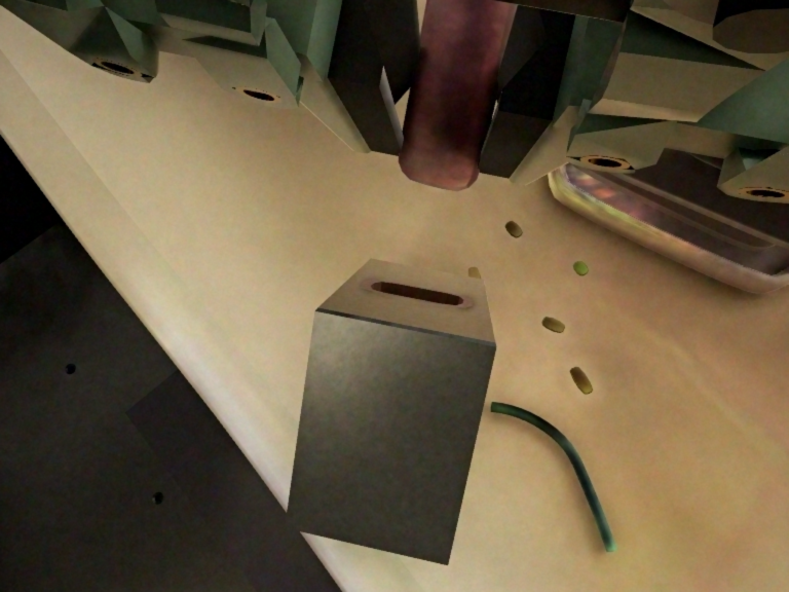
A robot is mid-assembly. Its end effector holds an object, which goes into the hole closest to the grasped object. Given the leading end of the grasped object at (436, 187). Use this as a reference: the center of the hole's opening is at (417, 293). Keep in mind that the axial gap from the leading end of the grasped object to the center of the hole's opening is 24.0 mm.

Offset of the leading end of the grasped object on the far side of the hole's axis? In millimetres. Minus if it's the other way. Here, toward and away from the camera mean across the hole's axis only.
2.6

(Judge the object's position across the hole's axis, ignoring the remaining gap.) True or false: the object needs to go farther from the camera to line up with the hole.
False

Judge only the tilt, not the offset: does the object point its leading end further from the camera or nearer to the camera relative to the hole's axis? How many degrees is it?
0°

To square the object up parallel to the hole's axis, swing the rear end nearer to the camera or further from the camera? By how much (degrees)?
0°

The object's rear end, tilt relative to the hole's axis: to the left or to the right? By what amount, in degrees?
Right, 1°

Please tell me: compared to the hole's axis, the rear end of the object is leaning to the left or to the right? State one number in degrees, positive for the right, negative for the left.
1

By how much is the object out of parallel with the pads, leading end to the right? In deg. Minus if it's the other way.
1

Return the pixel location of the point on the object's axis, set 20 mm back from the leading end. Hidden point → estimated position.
(454, 94)

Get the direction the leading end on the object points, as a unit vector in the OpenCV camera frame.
[-0.18, 0.95, 0.24]

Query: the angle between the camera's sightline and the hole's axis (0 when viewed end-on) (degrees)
77°

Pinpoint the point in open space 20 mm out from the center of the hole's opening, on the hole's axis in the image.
(433, 206)

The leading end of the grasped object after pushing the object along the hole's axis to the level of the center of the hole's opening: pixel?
(417, 290)
